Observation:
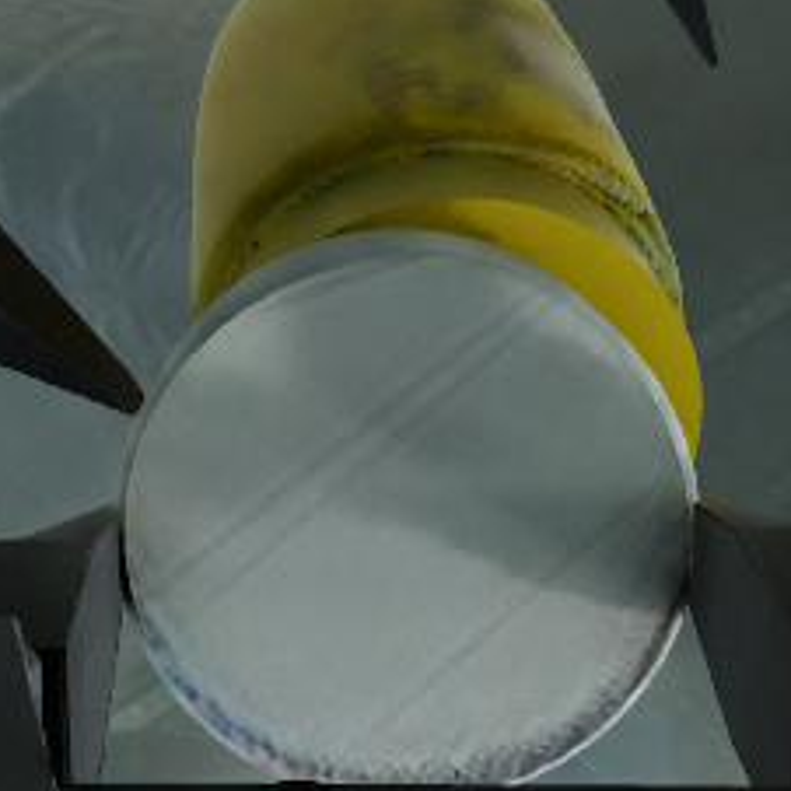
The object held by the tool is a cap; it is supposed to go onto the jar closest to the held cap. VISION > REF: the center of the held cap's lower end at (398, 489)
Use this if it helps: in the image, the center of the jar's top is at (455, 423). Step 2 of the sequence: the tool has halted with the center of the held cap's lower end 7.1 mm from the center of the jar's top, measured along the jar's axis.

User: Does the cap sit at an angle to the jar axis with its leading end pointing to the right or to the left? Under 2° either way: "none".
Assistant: none
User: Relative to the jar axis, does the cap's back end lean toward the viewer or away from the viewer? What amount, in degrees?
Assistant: toward, 13°
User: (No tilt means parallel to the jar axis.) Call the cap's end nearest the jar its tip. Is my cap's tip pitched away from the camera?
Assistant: Yes.
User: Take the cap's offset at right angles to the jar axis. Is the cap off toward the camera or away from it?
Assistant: away
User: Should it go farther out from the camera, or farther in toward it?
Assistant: Farther in toward the camera, 3 mm.
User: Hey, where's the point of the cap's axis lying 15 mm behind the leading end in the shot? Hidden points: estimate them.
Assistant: (403, 534)
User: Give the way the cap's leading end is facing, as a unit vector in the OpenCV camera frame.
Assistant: [0.05, -0.18, 0.98]
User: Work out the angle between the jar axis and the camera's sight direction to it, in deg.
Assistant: 29°
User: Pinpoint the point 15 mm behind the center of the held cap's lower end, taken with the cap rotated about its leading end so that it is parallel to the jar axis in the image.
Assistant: (409, 565)
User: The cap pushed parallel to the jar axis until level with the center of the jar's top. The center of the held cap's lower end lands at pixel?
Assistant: (393, 456)
